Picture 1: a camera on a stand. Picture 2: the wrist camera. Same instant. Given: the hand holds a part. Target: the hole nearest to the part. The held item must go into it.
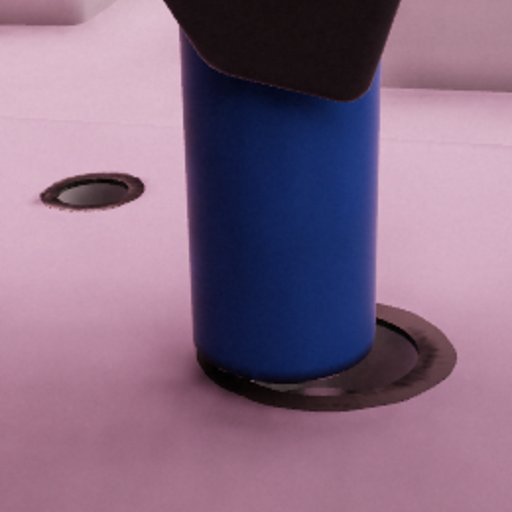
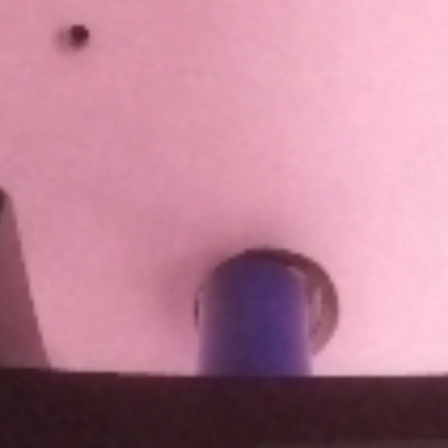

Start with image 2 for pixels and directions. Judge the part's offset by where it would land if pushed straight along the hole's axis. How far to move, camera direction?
3 mm away from the camera.
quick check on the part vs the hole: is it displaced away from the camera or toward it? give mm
toward the camera, 3 mm
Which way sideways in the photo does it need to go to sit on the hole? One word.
right
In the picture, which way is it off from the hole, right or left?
left
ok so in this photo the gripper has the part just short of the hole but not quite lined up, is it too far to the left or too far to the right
too far to the left
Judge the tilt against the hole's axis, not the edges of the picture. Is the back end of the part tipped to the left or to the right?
left
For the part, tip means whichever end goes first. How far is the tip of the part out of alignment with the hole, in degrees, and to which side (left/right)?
4 degrees, right
